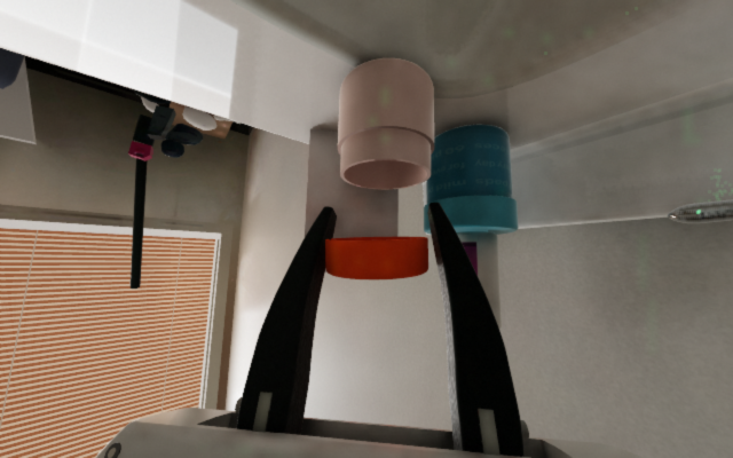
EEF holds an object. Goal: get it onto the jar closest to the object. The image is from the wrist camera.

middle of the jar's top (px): (384, 176)
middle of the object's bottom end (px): (376, 238)
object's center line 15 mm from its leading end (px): (376, 265)
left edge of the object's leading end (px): (326, 239)
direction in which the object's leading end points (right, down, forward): [-0.02, -1.00, 0.00]
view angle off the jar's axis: 71°
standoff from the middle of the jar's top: 34.9 mm
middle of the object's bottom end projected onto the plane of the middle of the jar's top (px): (377, 176)
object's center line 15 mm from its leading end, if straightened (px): (375, 265)
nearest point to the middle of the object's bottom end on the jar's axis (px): (384, 238)
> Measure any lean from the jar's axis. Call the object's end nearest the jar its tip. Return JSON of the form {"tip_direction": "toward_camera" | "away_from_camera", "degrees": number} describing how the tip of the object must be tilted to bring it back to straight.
{"tip_direction": "away_from_camera", "degrees": 7}
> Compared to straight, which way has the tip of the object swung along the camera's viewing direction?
Toward the camera
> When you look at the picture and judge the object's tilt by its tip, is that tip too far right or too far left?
The tip is too far left.
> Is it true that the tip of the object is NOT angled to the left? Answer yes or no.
no
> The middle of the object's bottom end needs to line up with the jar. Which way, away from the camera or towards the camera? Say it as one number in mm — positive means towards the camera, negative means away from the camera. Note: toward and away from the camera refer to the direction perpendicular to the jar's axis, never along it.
-0.4
